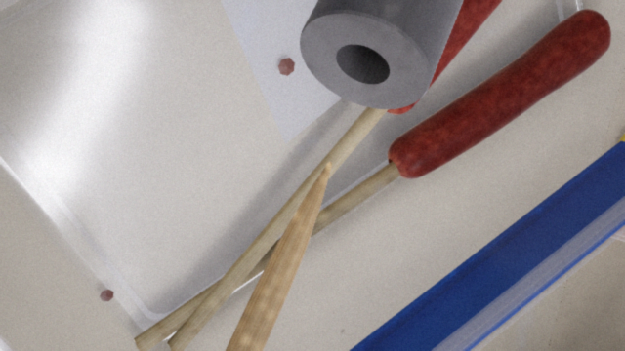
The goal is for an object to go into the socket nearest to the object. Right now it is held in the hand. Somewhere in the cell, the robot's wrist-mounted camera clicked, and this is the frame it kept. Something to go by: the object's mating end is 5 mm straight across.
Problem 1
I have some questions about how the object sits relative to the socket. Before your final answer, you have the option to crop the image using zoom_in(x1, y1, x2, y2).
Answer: zoom_in(220, 0, 520, 300)
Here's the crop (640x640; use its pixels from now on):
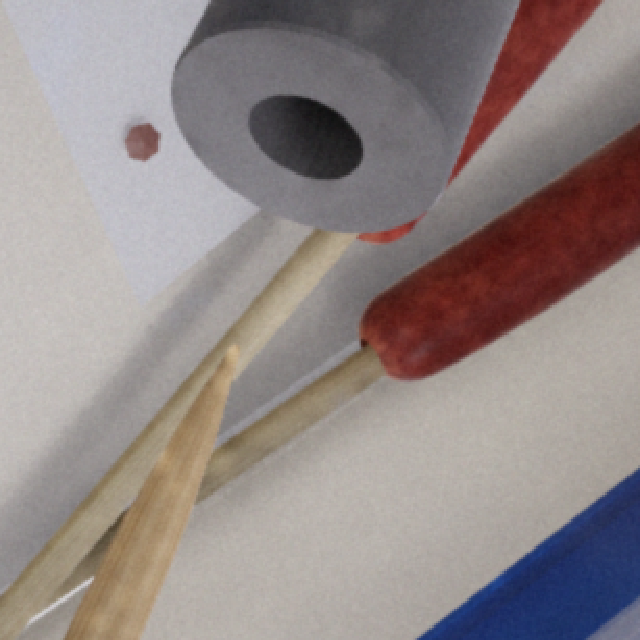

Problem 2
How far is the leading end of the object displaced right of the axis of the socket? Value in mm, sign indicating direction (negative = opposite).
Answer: 2.1

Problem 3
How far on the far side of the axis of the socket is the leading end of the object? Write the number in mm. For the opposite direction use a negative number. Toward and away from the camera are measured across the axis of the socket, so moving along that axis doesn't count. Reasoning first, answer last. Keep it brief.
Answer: Leading end at (239, 341), socket at (305, 138)
Gap along the axis ≈ 17.6 mm
Pushed straight in, it lands at (313, 178)
Its miss has a component of 33.0 px away from the camera
Scale that way ≈ 7.17 px/mm
Offset = 33.0 / 7.17 = 4.6 mm
So: 4.6
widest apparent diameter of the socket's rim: 121 px
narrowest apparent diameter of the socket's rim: 74 px
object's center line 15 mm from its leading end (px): (166, 498)
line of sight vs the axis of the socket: 53°
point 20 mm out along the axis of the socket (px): (215, 328)
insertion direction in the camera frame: [0.38, -0.81, 0.46]
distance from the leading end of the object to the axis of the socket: 5.1 mm
